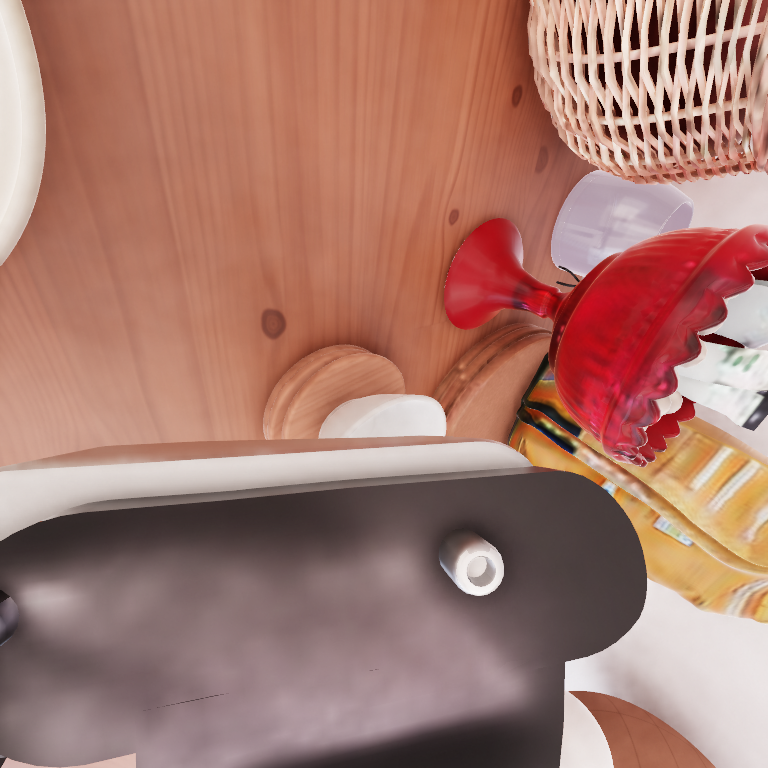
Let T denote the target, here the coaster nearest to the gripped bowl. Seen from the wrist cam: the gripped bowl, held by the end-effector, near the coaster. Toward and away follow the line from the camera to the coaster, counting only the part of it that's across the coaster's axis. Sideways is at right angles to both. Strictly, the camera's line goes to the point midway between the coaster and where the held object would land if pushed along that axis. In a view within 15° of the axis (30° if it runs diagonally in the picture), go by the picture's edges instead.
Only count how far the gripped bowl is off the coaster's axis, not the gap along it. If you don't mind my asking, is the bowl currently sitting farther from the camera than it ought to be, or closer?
closer
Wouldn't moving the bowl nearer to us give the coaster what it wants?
No
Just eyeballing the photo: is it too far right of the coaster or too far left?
It's too far left.
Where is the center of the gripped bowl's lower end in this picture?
(348, 427)
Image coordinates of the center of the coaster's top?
(351, 420)
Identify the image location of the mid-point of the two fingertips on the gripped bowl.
(315, 487)
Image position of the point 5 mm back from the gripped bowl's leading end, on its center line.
(352, 431)
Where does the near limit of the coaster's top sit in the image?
(314, 381)
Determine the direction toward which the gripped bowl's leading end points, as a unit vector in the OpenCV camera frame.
[-0.60, -0.49, 0.64]
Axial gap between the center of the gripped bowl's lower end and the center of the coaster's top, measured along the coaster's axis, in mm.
8.1 mm
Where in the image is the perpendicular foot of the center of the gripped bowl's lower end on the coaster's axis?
(358, 427)
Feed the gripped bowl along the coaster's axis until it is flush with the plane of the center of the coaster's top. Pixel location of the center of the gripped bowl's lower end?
(341, 419)
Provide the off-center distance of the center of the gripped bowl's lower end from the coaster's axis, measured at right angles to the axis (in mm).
8.2
